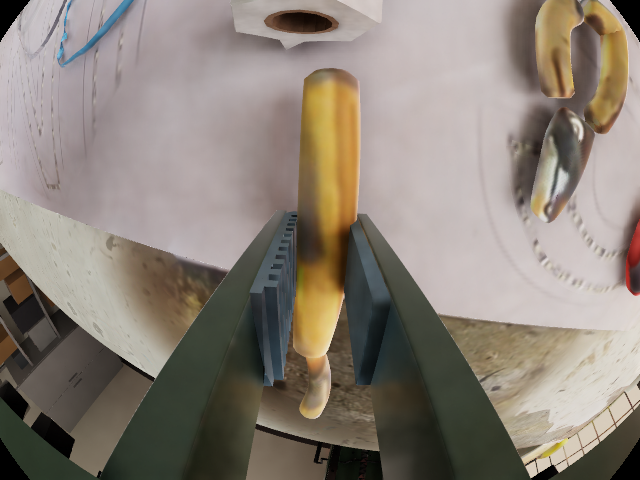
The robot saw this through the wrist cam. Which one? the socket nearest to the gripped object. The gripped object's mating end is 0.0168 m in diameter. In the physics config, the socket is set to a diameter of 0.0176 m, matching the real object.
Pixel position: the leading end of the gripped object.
[333, 73]
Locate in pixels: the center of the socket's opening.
[301, 23]
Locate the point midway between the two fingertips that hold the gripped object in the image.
[320, 247]
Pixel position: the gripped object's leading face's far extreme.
[331, 78]
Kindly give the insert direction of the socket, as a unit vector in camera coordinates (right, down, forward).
[0.07, -0.89, -0.45]
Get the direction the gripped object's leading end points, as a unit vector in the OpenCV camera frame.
[0.07, -0.94, -0.34]
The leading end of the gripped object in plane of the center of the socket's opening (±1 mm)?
no
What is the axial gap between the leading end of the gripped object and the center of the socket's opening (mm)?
15.1 mm
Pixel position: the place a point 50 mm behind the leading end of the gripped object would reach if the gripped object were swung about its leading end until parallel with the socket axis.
[320, 230]
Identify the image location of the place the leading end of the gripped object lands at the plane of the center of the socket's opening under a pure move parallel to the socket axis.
[336, 26]
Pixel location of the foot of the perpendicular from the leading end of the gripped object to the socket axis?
[297, 70]
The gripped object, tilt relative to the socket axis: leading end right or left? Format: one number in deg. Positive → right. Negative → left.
0
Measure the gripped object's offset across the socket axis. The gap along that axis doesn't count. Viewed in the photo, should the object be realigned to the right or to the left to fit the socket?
Left
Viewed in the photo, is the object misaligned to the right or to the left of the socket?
Right
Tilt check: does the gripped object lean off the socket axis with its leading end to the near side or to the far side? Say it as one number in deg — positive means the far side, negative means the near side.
7
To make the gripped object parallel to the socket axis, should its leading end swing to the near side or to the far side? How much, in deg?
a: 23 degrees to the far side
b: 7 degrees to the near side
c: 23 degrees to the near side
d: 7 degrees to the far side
b
